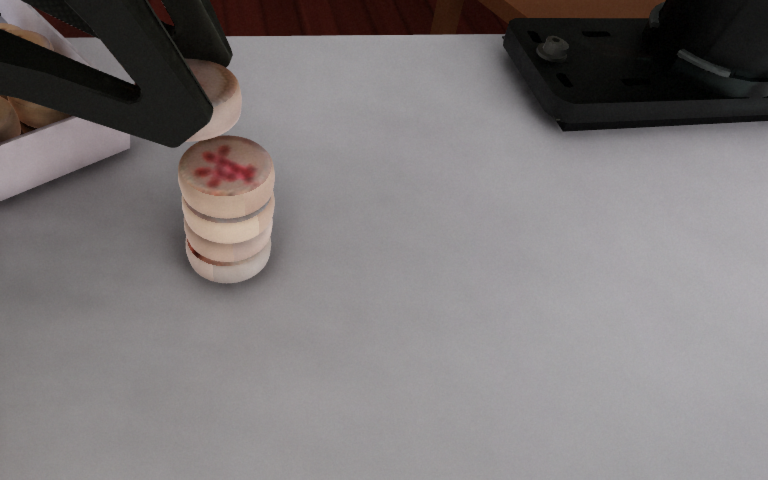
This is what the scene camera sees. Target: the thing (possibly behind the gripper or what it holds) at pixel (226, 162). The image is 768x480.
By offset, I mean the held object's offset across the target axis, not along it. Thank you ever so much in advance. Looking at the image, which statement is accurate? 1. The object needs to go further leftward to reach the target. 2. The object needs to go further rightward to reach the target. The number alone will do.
2
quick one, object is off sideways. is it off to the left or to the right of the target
to the left
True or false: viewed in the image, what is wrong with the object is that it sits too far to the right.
False
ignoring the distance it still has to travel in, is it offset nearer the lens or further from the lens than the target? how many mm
further from the lens, 6.1 mm
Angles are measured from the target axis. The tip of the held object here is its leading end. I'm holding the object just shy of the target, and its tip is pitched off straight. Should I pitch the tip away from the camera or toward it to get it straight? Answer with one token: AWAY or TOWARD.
AWAY
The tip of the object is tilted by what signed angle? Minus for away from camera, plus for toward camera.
+3°
